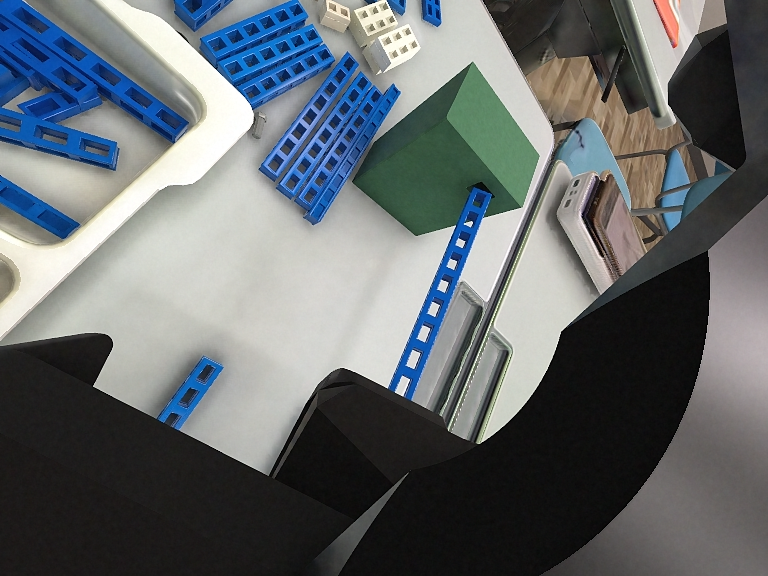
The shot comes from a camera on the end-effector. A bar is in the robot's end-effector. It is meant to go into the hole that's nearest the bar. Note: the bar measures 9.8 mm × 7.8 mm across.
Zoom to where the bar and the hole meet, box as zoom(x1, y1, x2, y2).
zoom(420, 160, 530, 270)
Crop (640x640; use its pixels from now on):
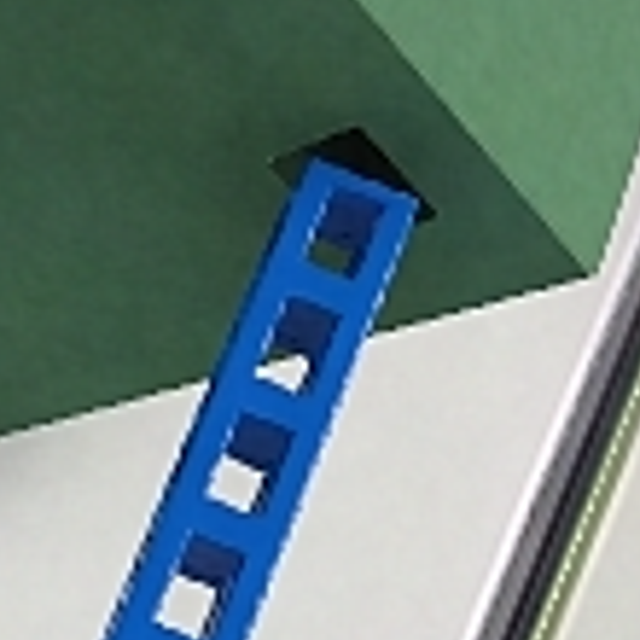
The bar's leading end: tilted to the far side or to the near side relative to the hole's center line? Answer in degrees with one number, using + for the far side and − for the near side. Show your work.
Leading end at [350, 203]
30 mm back along its center line: [232, 493]
If it were straight, that would be at [236, 494]
The difference has a component of 0.1 px to the far side
At about 6.37 px/mm, that's 0.1 / 6.37 = 0.0 mm
Its back end leans asin(0.0 / 30) = 0° that way
Final answer: 0
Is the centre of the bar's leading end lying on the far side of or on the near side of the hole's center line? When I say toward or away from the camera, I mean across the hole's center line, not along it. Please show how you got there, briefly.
Leading end at [350, 203], hole at [351, 189]
Gap along the axis ≈ 3.7 mm
Pushed straight in, it lands at [363, 169]
Its miss has a component of 21.7 px to the near side
Scale that way ≈ 7.97 px/mm
Offset = 21.7 / 7.97 = 2.7 mm
Final answer: Near side
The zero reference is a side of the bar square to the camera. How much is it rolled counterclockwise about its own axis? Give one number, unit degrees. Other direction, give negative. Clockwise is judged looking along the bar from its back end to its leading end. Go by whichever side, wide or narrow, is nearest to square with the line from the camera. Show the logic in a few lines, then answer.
Across its leading end, its midline runs from [296, 181] to [403, 225]
Square to the camera, that would run from [294, 185] to [406, 221]
So it's rolled about 6° clockwise
Final answer: -6
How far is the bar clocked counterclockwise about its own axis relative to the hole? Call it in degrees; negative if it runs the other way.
33
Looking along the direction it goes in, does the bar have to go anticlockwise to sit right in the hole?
No
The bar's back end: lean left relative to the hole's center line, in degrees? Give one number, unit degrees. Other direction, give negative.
1
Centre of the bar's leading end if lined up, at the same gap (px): [338, 222]
